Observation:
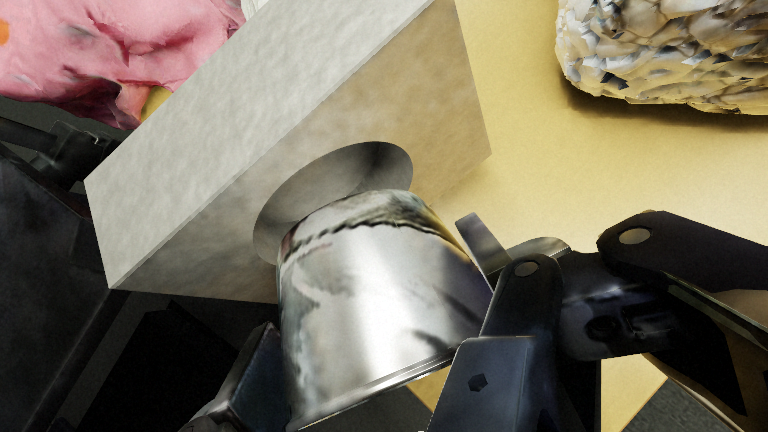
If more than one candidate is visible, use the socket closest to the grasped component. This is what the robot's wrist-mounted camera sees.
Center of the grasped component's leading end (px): [352, 230]
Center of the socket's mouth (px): [340, 211]
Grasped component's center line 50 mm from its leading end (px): [403, 362]
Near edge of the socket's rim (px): [308, 163]
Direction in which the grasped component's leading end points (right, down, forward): [-0.36, -0.83, 0.42]
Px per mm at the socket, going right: 2.5
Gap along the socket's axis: 10 mm
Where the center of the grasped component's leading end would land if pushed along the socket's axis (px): [340, 211]

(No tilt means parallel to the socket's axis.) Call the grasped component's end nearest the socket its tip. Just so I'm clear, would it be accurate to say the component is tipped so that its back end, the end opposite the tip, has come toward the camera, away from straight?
No

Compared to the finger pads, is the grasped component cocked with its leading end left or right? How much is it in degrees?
Right, 1 degree

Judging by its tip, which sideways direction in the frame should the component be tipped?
Left

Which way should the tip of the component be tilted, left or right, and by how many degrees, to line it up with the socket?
Left, 11 degrees
